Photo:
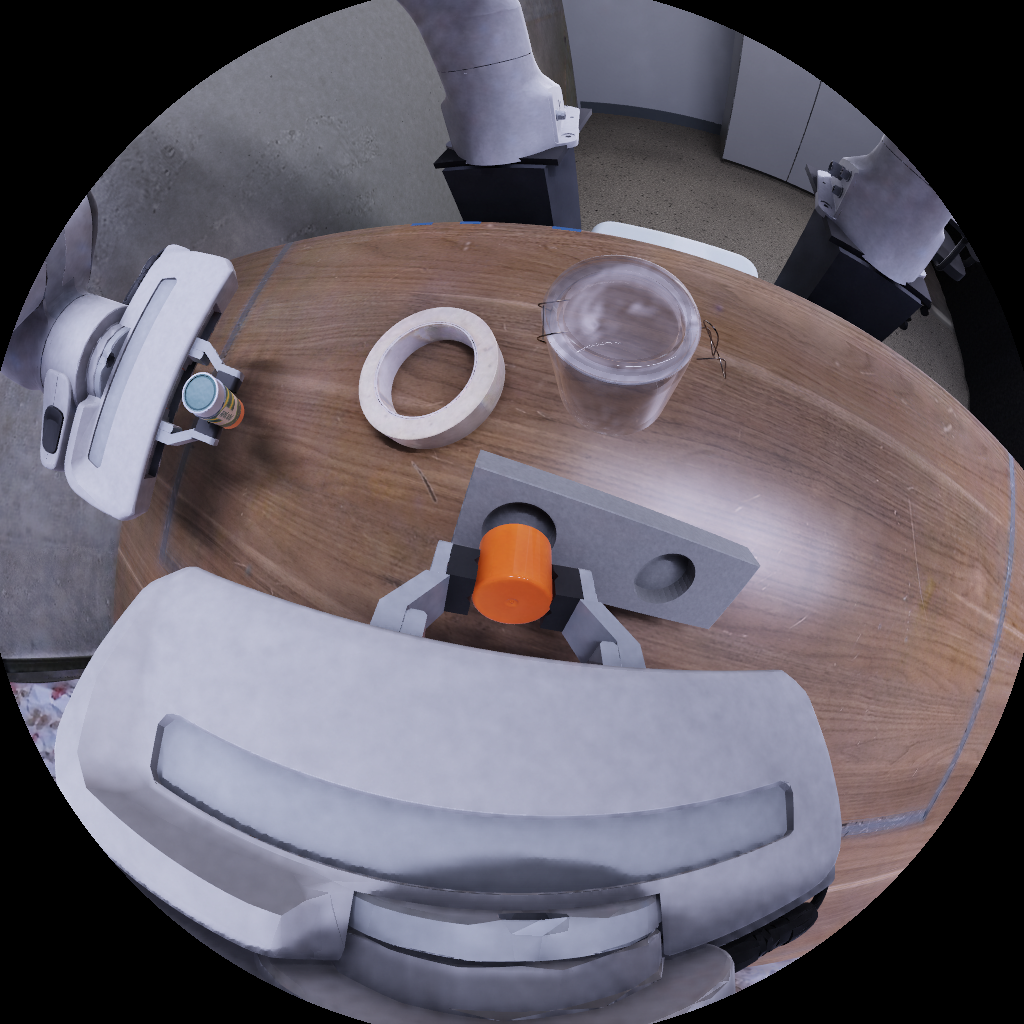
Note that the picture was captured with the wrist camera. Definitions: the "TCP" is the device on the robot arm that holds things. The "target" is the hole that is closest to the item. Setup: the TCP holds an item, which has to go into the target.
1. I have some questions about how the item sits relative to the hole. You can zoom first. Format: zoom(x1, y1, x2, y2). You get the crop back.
zoom(430, 430, 640, 640)
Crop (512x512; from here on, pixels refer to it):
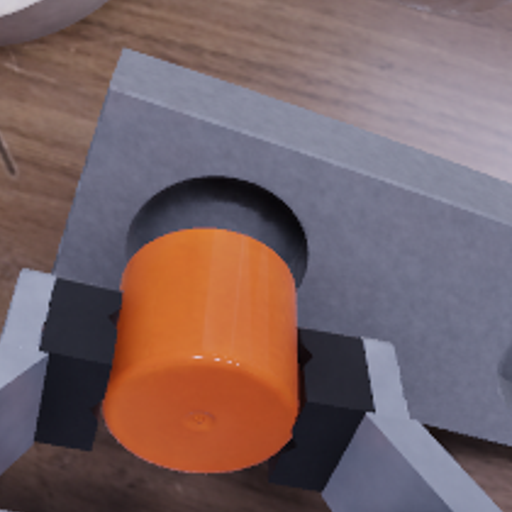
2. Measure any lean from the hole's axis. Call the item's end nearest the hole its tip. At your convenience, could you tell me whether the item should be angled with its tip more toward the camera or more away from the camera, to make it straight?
Away
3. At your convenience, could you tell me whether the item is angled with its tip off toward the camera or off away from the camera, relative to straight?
Toward
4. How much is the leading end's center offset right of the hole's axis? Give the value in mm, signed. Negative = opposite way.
-0.9
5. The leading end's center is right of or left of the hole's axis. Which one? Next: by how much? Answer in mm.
0.9 mm left
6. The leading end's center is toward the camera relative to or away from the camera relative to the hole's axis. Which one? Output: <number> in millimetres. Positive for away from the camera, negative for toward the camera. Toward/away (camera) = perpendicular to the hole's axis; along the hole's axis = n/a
-3.2
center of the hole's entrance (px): x=216, y=256
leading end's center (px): x=208, y=293
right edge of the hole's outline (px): x=307, y=263
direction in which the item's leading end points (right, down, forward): [0.05, -0.63, 0.77]
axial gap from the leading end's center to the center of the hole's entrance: 15.0 mm
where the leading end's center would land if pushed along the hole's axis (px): x=212, y=240
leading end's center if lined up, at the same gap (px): x=212, y=311
